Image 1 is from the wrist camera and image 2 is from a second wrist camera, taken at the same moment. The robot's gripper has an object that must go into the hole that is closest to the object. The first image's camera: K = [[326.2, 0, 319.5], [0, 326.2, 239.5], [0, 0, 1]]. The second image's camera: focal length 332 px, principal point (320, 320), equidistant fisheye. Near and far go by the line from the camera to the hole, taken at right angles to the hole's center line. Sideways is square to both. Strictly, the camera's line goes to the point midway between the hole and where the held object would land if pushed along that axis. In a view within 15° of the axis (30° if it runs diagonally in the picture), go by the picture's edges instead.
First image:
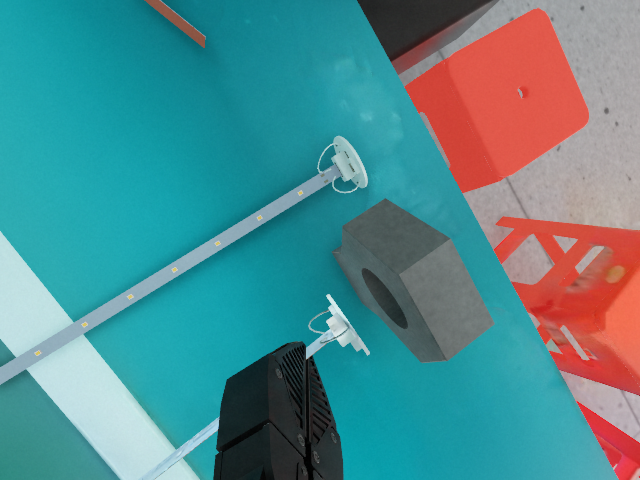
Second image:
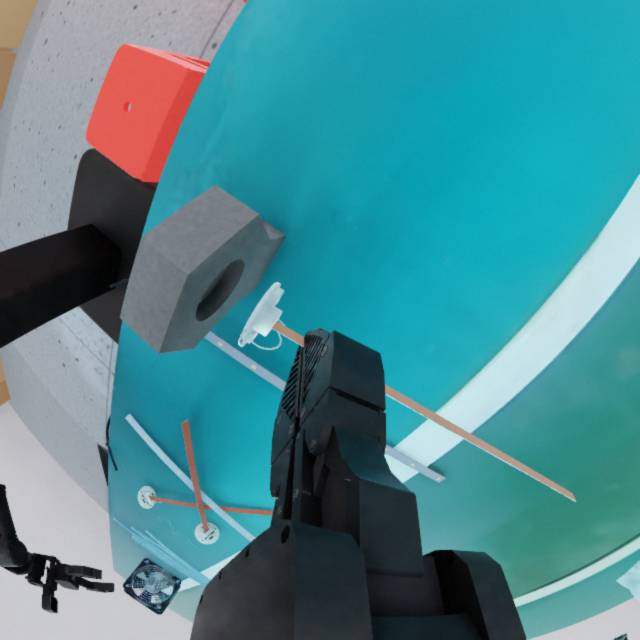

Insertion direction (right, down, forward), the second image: [-0.81, -0.59, 0.01]
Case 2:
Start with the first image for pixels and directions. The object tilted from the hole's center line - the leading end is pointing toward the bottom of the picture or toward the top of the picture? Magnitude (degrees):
Up, 1 degree
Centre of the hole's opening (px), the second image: (220, 290)
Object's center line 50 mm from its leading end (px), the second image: (333, 359)
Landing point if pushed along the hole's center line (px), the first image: (382, 298)
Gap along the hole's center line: 25 mm
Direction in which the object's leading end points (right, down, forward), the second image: [-0.85, -0.52, -0.04]
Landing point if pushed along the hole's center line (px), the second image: (224, 287)
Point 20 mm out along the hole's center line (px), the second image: (247, 311)
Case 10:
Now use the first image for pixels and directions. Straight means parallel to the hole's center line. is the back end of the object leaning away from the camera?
yes
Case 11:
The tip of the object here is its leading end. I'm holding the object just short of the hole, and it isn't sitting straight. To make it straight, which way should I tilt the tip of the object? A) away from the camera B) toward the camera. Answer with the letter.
A
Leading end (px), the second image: (257, 313)
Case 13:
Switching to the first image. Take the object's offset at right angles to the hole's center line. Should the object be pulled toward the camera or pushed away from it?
pulled
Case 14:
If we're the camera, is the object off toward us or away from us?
away from us
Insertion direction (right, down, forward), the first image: [0.83, -0.53, 0.17]
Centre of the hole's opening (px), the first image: (383, 298)
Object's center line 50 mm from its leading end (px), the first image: (279, 373)
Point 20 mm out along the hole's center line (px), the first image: (356, 317)
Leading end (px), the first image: (349, 322)
